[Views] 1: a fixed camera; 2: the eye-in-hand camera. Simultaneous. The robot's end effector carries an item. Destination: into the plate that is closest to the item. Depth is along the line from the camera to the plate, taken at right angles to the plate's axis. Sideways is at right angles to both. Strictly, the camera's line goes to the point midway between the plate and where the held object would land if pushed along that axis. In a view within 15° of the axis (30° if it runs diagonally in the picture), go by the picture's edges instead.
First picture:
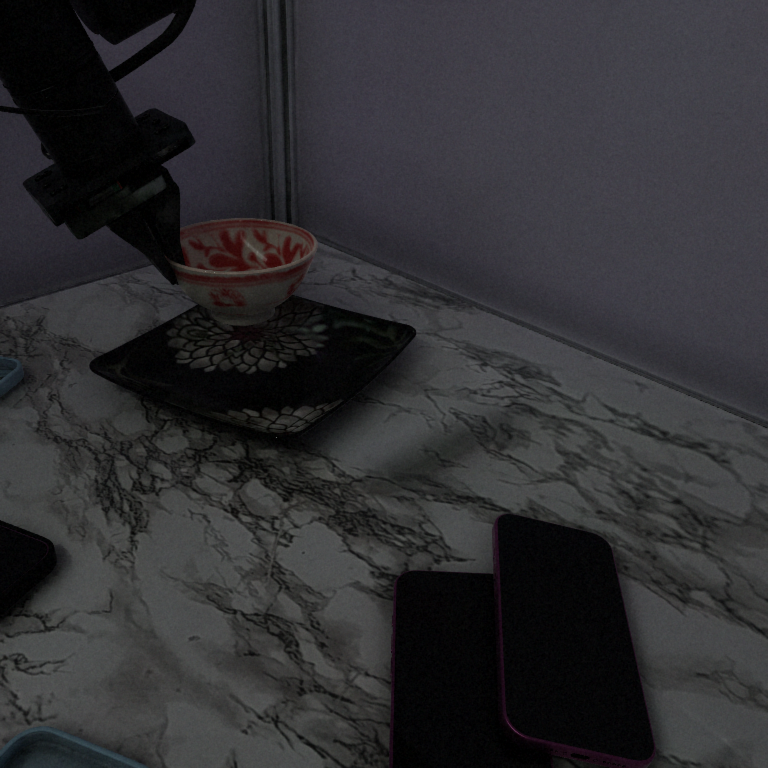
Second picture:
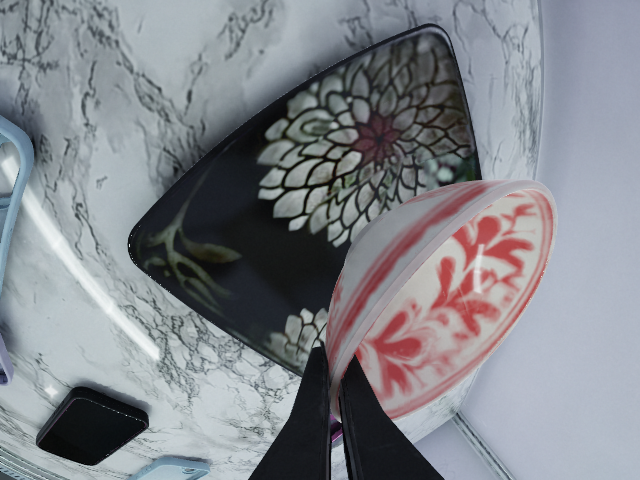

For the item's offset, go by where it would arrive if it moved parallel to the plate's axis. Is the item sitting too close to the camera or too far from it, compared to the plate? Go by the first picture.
Too far
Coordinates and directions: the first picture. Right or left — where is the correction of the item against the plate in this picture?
Right
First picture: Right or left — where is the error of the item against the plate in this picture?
Left
